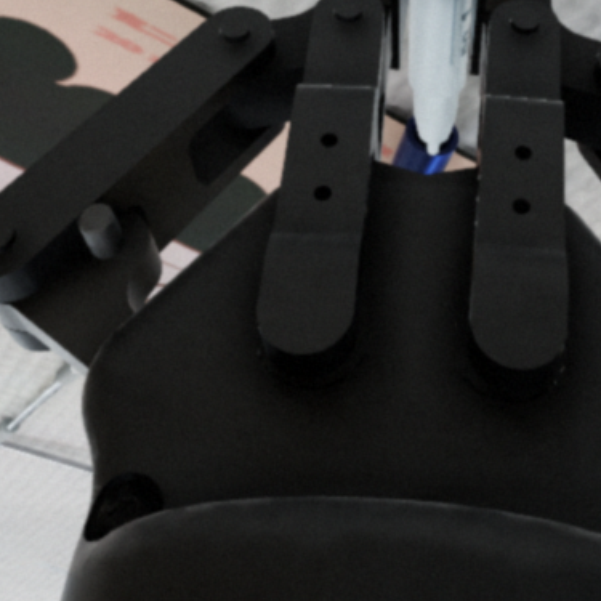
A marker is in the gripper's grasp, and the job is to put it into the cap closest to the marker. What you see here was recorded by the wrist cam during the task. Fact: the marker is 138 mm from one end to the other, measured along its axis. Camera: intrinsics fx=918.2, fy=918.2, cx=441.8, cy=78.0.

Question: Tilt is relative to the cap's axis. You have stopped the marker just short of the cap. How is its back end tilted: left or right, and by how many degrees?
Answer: Left, 14°
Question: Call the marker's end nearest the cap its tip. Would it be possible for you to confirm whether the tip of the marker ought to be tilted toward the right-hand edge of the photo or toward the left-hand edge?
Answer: It ought to be tilted toward the left-hand edge.
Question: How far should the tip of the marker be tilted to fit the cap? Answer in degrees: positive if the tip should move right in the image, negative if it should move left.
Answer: -14°
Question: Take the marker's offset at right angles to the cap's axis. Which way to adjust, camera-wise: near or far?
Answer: Far.
